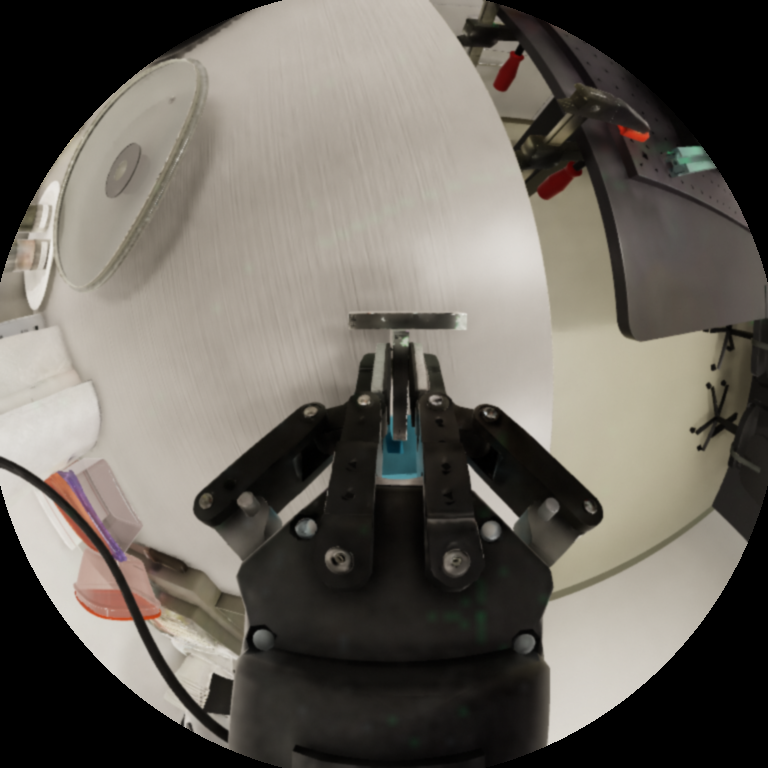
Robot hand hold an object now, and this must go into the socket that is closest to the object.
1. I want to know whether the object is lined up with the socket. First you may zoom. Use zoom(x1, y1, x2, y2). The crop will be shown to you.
zoom(320, 360, 460, 500)
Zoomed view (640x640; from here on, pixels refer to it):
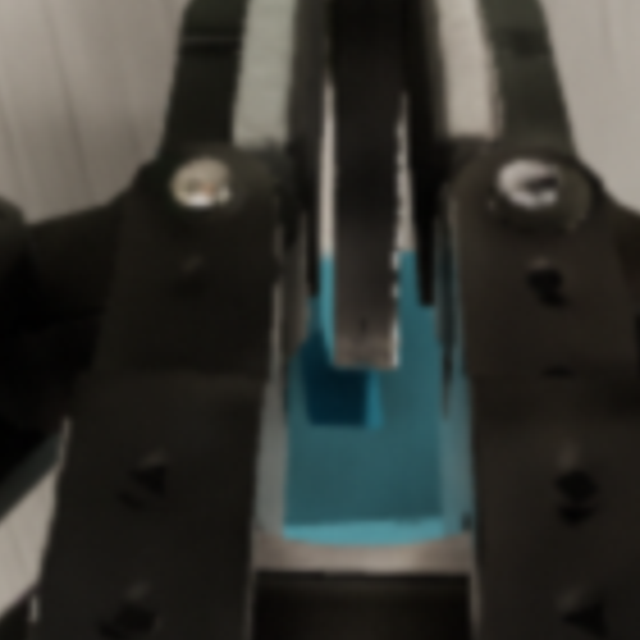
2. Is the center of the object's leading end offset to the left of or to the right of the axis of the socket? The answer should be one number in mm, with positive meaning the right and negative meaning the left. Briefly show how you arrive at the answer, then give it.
Leading end at (358, 344), socket at (338, 378)
Gap along the axis ≈ 7.5 mm
Pushed straight in, it lands at (357, 380)
Its miss has a component of 18.2 px to the right
Scale that way ≈ 7.88 px/mm
Offset = 18.2 / 7.88 = 2.3 mm
Answer: 2.3
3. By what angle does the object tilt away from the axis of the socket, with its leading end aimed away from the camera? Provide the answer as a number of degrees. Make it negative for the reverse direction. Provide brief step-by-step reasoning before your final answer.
Leading end at (358, 344)
30 mm back along its center line: (360, 111)
If it were straight, that would be at (362, 169)
The difference has a component of 74.4 px further from the camera
At about 6.25 px/mm, that's 74.4 / 6.25 = 11.9 mm
Its back end leans asin(11.9 / 30) = 23° that way, so its leading end points nearer to the camera
Answer: -23
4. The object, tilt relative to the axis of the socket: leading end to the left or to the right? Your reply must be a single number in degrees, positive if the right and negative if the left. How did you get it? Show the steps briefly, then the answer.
Leading end at (358, 344)
30 mm back along its center line: (360, 111)
If it were straight, that would be at (362, 169)
The difference has a component of 2.7 px to the left
At about 9.16 px/mm, that's 2.7 / 9.16 = 0.3 mm
Its back end leans asin(0.3 / 30) = 1° that way, so its leading end points to the right
Answer: 1
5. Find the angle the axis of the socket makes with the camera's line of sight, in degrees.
36°
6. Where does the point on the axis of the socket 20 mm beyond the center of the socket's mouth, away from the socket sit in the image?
(339, 276)
